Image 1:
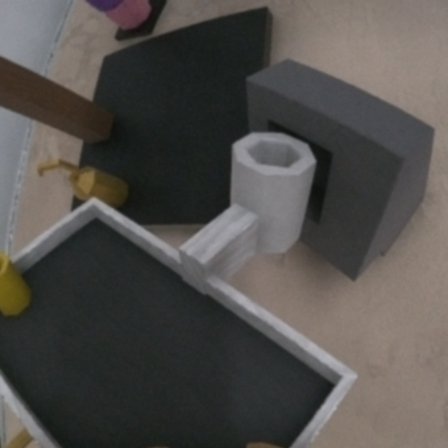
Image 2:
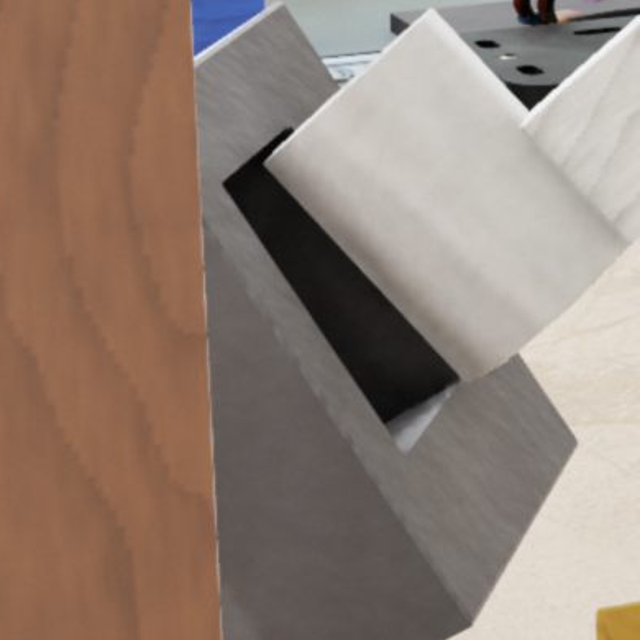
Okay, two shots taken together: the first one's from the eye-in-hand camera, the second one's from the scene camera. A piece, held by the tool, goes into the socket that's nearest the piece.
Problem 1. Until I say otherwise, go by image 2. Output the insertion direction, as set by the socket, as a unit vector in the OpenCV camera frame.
[-0.74, 0.50, 0.45]

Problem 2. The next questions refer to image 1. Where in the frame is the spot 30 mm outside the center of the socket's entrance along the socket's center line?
x=249, y=209

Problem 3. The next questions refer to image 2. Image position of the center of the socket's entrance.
x=345, y=284

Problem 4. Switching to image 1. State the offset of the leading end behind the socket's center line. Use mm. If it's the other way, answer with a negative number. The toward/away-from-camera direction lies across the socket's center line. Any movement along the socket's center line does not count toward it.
-0.5

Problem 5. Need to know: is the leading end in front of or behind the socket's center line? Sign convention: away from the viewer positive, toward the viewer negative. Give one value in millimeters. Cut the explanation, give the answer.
-0.5

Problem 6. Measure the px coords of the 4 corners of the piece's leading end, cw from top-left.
x=278, y=131, x=311, y=145, x=295, y=221, x=269, y=206

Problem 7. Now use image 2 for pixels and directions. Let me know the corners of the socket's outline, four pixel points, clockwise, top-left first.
x=221, y=183, x=289, y=124, x=461, y=379, x=405, y=456

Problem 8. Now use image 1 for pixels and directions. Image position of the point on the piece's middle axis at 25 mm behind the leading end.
x=254, y=205

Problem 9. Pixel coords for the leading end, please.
x=288, y=178

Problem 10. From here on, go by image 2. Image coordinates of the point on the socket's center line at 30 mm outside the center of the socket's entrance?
x=518, y=180

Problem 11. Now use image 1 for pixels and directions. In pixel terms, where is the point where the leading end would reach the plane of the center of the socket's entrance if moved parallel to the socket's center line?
x=295, y=173

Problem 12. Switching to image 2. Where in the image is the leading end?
x=372, y=263

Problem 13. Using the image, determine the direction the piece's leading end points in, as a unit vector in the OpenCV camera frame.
[-0.68, 0.65, 0.35]

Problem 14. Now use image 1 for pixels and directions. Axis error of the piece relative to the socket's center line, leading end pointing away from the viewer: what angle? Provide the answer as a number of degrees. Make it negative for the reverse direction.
11.0

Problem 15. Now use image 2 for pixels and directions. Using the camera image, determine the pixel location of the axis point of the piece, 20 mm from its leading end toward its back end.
x=475, y=172

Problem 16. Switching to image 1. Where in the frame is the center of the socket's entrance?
x=295, y=174

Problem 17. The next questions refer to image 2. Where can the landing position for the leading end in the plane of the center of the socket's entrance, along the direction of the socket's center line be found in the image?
x=342, y=281

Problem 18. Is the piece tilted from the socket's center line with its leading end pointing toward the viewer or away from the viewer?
Toward

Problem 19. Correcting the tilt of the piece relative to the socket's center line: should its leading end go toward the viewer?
No
